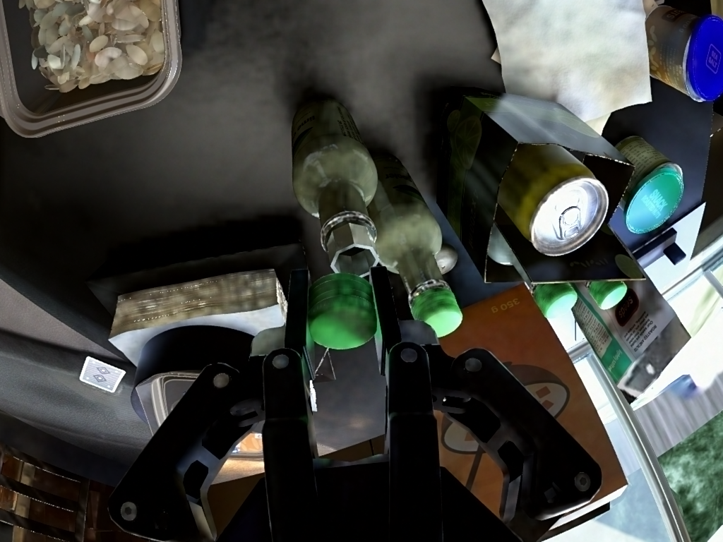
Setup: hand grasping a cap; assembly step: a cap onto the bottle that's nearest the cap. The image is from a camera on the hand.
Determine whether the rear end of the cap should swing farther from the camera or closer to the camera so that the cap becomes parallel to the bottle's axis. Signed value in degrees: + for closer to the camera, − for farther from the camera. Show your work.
Leading end at [340, 294]
10 mm back along its center line: [341, 314]
If it were straight, that would be at [344, 314]
The difference has a component of 0.5 px closer to the camera
At about 1.73 px/mm, that's 0.5 / 1.73 = 0.3 mm
Its rear end leans asin(0.3 / 10) = 2° that way, so its leading end points farther from the camera
So: -2
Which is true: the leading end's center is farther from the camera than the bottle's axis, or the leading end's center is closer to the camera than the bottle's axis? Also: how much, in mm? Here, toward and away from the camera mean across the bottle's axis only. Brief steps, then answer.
Leading end at [340, 294], bottle at [355, 262]
Gap along the axis ≈ 17.0 mm
Pushed straight on, it lands at [335, 264]
Its miss has a component of 2.2 px closer to the camera
Scale that way ≈ 1.75 px/mm
Offset = 2.2 / 1.75 = 1.3 mm
So: Closer, 1.3 mm
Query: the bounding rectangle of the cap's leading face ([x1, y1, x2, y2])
[307, 270, 373, 316]
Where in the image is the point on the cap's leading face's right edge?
[373, 289]
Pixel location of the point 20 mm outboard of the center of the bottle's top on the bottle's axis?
[363, 298]
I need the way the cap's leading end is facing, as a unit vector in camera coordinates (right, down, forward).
[-0.08, -0.68, 0.73]
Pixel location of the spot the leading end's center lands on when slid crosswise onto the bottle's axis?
[362, 292]
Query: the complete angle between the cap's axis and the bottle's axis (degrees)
6°
